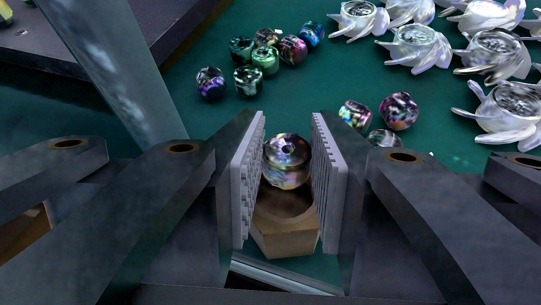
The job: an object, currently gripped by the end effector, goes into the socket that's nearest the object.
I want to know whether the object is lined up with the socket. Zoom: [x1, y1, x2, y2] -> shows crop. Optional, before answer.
[200, 110, 350, 260]
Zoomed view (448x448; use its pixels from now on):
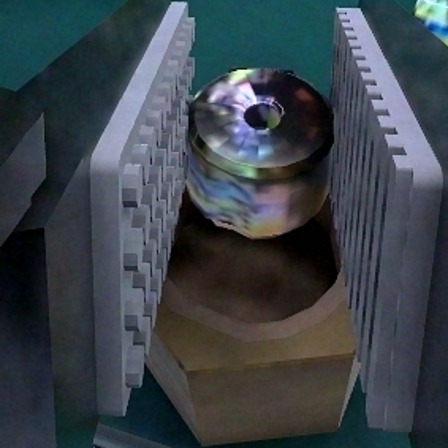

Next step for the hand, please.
Swing the object's top 4° to the left and 6° toward the viewer, pivoting on its bottom. Move the object 5.1 mm toward the viewer. Then guide it straight in.
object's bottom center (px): (255, 199)
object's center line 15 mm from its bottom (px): (261, 125)
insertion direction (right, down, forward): [0.05, 0.59, 0.80]
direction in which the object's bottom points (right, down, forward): [-0.01, 0.68, 0.73]

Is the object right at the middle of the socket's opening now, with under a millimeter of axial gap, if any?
yes
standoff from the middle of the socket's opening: 0.9 mm
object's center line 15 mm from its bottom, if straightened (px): (253, 135)
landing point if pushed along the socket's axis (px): (255, 203)
